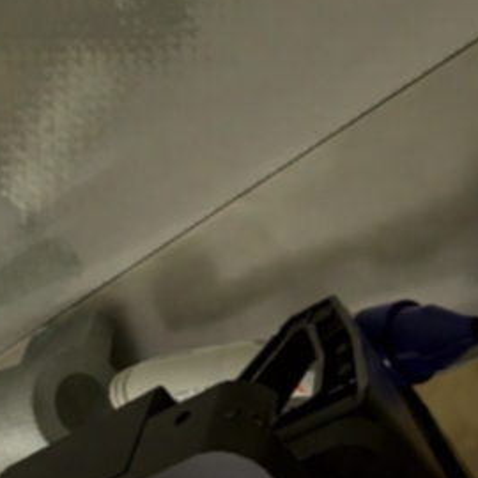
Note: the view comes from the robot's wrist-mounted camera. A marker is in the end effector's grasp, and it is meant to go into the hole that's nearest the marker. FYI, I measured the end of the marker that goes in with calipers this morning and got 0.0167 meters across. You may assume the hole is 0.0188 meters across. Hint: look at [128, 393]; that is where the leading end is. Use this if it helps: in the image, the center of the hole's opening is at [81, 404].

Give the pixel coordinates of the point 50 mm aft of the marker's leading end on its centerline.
[240, 372]
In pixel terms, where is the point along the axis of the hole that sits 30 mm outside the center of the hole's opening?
[144, 387]
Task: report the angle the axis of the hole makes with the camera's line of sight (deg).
36°
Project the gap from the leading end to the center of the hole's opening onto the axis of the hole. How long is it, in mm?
16.4 mm
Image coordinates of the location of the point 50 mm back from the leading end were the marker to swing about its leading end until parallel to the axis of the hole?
[249, 362]
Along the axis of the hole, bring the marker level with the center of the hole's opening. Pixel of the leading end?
[95, 401]
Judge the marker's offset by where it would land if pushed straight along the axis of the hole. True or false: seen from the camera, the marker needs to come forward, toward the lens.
True
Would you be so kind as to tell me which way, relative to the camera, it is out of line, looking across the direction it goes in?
Away from the camera
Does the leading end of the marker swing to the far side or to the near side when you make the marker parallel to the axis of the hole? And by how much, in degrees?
Near side, 4°
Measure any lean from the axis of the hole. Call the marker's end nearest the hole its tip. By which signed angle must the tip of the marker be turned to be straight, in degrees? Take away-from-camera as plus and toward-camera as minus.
-4°
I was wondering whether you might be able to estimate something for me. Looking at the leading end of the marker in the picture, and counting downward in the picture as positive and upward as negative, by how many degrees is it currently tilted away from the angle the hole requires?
-2°
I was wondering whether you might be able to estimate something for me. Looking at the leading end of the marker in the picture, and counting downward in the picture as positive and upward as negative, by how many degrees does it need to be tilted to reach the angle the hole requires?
+2°
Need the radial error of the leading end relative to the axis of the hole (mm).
4.9 mm
